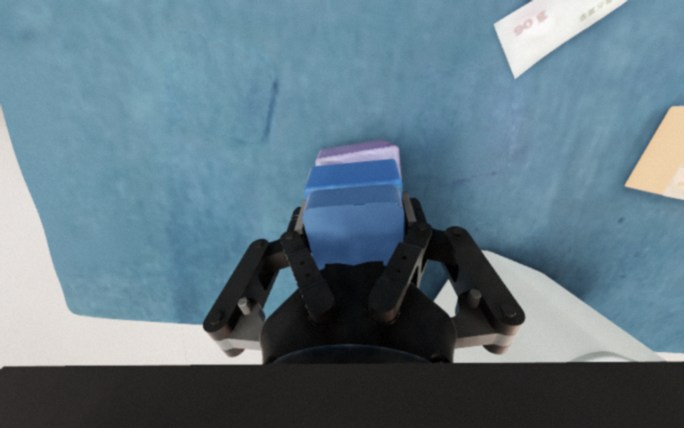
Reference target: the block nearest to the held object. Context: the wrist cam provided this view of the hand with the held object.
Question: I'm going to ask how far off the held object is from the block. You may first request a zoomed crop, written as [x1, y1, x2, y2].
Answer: [260, 100, 480, 320]
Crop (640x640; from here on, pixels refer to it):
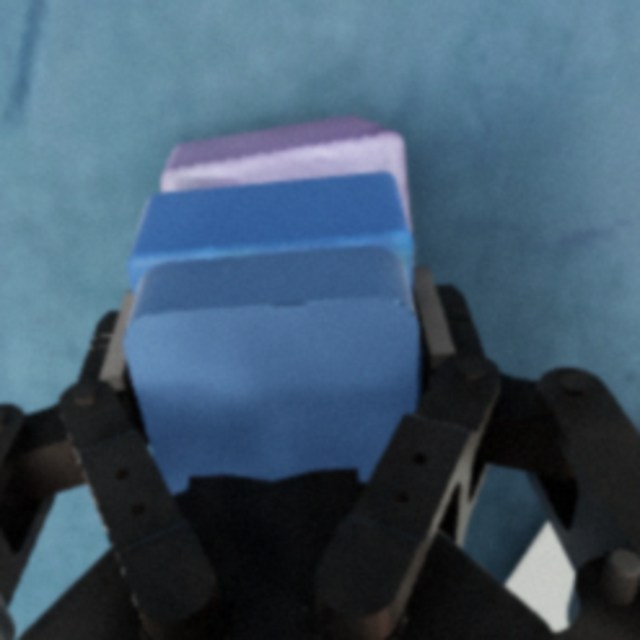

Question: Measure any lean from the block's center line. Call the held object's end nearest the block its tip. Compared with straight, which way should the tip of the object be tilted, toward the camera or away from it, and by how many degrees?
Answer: Away from the camera, 14°

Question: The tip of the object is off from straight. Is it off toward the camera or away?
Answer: toward

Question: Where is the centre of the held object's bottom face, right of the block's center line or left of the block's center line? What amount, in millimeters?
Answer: 6.2 mm left

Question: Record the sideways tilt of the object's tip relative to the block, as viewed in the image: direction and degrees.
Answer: Right, 9°

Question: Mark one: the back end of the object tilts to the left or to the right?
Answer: left

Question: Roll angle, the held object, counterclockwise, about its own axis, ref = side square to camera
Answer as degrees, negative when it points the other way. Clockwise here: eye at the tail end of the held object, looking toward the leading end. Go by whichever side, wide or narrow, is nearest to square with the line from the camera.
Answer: 6

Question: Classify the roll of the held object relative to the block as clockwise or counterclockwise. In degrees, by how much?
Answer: 2° clockwise

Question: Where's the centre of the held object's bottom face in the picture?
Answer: [280, 287]

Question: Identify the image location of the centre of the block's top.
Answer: [297, 272]

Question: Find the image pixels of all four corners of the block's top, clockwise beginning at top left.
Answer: [161, 175], [402, 135], [420, 359], [204, 393]

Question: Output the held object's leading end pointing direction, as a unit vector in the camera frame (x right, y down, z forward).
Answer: [0.05, -0.59, 0.80]

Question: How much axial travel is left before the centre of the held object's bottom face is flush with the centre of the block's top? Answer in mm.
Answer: Hard to tell at this size: about 11 to 33 mm. A closer look would help.

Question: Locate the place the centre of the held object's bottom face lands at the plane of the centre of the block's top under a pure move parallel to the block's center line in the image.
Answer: [275, 272]
